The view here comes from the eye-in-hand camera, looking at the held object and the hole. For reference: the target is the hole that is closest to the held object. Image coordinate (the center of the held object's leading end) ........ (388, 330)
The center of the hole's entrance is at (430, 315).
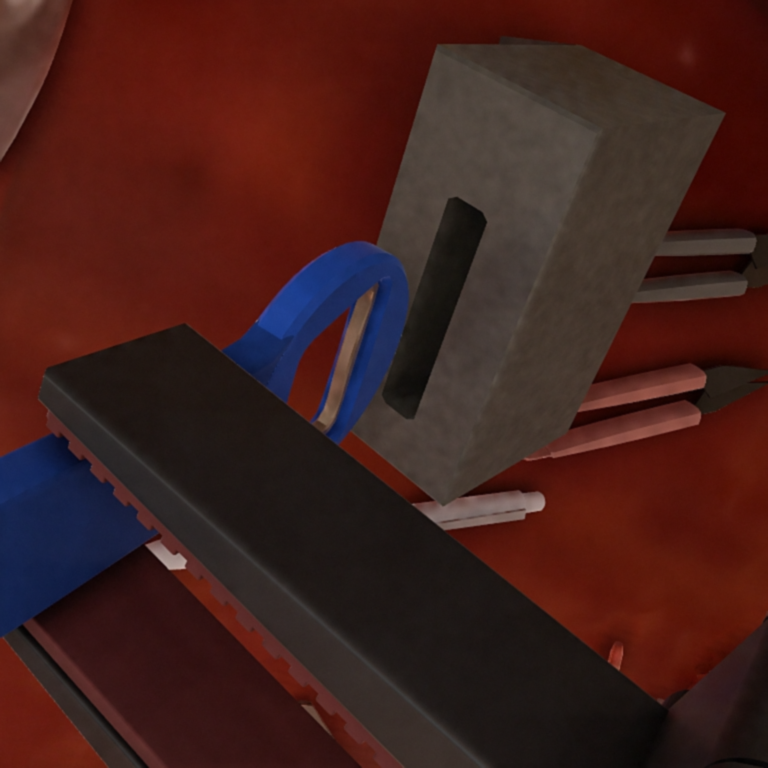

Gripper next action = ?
Swing the held object's back end 6.3° up in the image and 7.2° away from the camera, pivoting on its leading end. Then push it straight in.
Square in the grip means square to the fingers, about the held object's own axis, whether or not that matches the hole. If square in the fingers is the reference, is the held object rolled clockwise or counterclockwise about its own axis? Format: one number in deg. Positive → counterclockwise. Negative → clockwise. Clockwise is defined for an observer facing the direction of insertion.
8.5
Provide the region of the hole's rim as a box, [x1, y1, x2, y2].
[380, 192, 489, 423]
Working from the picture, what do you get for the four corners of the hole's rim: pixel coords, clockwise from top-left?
(450, 192), (489, 216), (412, 423), (380, 398)
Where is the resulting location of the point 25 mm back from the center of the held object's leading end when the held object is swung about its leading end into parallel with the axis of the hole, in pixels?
(299, 361)
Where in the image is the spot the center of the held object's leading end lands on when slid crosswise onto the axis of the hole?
(387, 329)
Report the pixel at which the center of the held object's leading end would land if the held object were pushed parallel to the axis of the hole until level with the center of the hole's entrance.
(430, 316)
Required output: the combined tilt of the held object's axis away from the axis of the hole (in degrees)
9.6
